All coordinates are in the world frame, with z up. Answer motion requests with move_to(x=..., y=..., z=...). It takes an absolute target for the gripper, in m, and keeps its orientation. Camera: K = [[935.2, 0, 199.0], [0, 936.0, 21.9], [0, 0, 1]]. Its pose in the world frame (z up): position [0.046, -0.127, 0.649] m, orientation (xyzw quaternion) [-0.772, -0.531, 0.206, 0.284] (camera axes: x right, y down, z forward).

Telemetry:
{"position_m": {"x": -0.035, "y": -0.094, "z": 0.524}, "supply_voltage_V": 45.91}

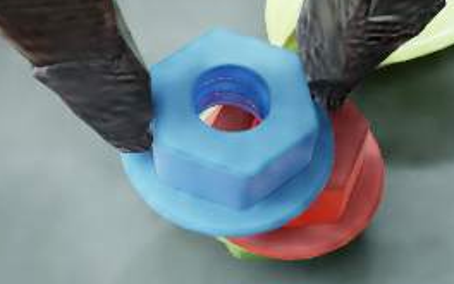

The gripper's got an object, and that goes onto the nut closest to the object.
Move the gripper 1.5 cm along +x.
move_to(x=-0.020, y=-0.094, z=0.524)
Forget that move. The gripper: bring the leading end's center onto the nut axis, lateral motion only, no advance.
move_to(x=-0.034, y=-0.083, z=0.524)
